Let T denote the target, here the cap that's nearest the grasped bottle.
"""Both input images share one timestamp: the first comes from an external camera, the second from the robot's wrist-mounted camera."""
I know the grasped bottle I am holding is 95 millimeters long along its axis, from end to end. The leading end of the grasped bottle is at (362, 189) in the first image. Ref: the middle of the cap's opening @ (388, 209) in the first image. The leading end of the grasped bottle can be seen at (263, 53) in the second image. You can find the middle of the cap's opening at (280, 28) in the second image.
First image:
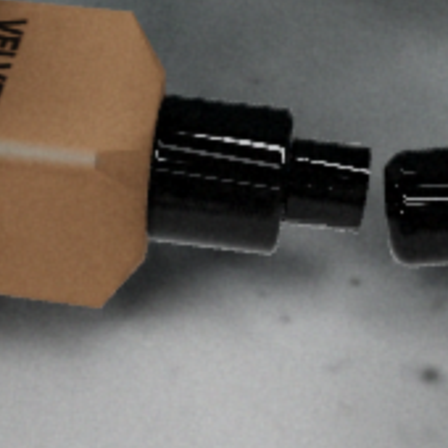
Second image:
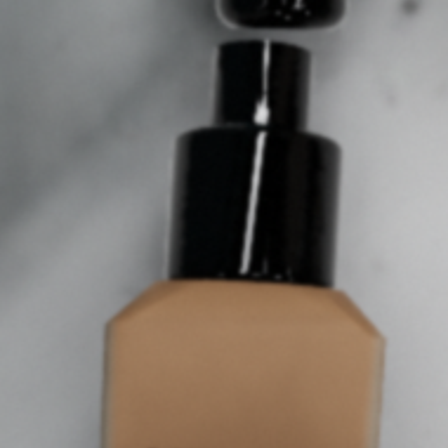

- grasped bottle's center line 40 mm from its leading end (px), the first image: (56, 152)
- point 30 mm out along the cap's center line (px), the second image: (272, 281)
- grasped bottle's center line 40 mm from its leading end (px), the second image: (244, 405)
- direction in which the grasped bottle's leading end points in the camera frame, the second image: [0.05, -0.99, -0.10]
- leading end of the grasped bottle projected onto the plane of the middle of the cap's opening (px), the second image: (264, 27)
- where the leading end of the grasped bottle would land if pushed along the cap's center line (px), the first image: (386, 187)
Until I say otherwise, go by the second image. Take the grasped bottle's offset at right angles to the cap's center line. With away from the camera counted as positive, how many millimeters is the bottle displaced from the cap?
-2 mm
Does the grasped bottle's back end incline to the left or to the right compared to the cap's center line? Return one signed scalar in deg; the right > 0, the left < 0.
-1.3
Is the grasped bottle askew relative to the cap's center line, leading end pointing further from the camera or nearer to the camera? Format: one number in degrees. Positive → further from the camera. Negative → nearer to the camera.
16.1
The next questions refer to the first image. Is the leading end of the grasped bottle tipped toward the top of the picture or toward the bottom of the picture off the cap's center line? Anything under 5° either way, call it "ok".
down
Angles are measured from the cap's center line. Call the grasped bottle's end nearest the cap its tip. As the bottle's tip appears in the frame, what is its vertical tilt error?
Tip tilted down
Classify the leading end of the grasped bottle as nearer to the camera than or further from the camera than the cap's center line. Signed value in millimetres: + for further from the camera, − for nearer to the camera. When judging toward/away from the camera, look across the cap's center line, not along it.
0
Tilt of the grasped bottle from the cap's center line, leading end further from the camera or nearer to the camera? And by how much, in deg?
further, 11.0°
